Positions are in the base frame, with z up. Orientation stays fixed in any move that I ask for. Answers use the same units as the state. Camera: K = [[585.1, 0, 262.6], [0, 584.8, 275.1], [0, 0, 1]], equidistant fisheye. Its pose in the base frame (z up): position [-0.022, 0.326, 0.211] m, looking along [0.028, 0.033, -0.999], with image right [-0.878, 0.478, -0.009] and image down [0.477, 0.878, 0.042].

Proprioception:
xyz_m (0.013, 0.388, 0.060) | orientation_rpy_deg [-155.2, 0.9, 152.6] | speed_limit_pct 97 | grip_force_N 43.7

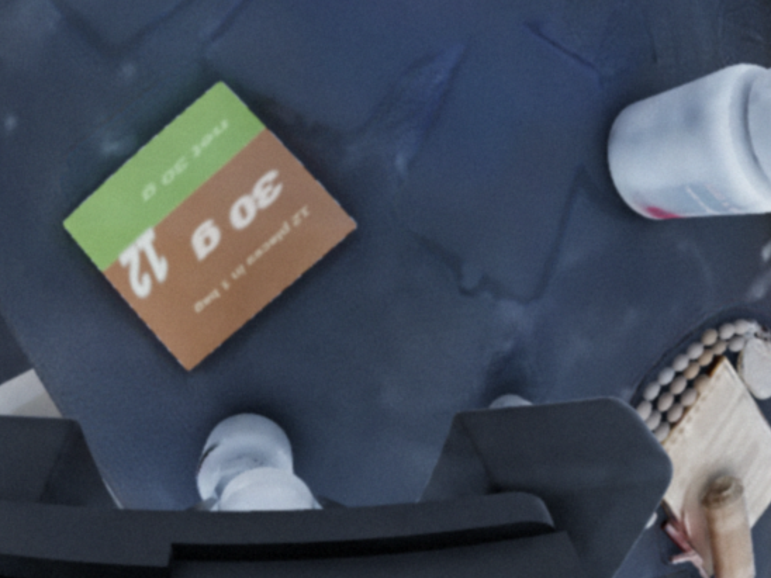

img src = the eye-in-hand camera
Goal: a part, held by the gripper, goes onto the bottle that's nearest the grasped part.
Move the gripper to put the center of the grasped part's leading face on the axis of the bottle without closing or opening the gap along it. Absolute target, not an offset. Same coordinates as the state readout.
(0.021, 0.387, 0.060)
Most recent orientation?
[-155.2, 0.9, 152.6]
